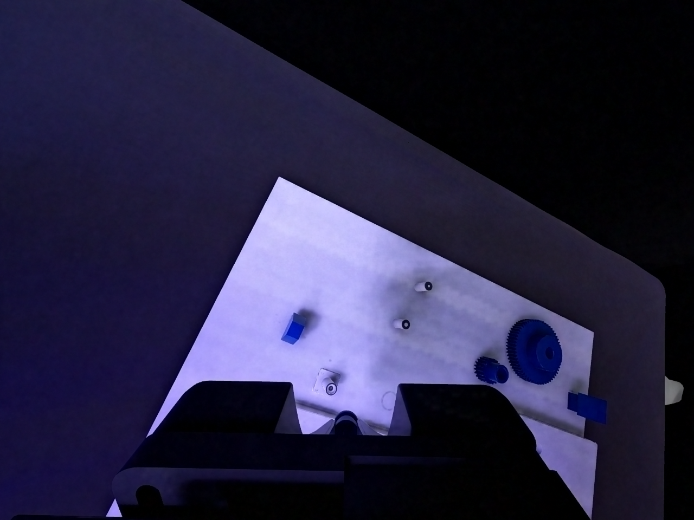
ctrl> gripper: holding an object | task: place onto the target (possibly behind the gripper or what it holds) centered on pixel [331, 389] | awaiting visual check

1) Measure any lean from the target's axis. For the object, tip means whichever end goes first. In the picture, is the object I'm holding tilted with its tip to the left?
No
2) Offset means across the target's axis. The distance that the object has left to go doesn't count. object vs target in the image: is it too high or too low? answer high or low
low
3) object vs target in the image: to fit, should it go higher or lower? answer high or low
high
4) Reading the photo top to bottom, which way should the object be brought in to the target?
Toward the top
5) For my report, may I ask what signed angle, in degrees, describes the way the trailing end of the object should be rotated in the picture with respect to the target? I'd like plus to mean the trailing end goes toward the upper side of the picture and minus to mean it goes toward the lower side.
-4°
